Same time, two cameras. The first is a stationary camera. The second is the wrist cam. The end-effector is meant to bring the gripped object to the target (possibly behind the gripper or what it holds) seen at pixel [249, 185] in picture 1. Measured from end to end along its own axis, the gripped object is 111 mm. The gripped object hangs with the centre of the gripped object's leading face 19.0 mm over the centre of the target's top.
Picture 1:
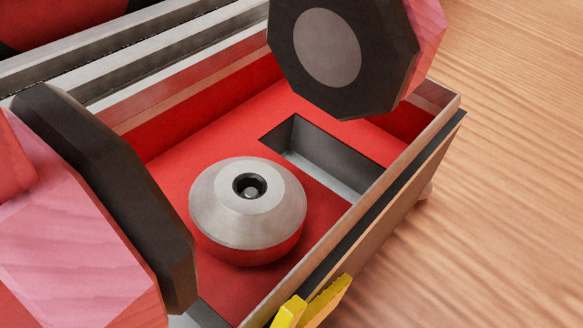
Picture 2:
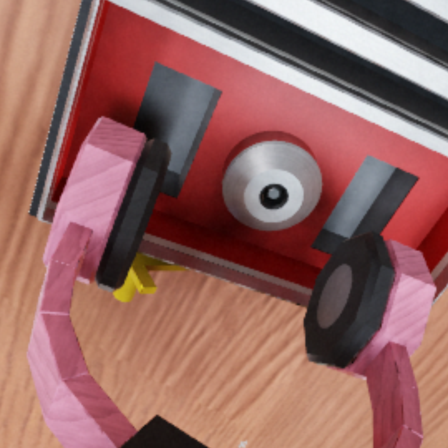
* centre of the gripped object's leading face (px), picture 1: [239, 169]
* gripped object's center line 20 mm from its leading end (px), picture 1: [241, 115]
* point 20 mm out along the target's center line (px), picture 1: [254, 139]
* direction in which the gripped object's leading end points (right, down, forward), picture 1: [-0.11, 0.63, 0.77]
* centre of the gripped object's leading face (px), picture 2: [245, 223]
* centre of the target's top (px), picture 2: [273, 196]
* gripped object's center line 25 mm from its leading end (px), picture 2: [243, 266]
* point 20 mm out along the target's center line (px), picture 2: [279, 225]
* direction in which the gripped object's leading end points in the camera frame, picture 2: [0.02, -0.61, 0.79]
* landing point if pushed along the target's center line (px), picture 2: [243, 196]
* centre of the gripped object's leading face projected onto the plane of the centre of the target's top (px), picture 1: [237, 212]

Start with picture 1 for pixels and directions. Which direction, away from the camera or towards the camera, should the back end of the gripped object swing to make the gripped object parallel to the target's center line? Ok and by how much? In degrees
4° away

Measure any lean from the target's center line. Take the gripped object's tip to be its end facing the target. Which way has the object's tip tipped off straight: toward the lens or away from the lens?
Away from the lens, by 4°.

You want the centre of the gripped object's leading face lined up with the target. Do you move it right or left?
right

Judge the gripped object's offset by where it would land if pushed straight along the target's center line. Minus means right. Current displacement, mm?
3.3 mm

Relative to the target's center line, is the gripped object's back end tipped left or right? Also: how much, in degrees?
1° left

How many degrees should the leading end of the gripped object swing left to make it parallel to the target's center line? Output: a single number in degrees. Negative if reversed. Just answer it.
1

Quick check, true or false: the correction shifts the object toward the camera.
False
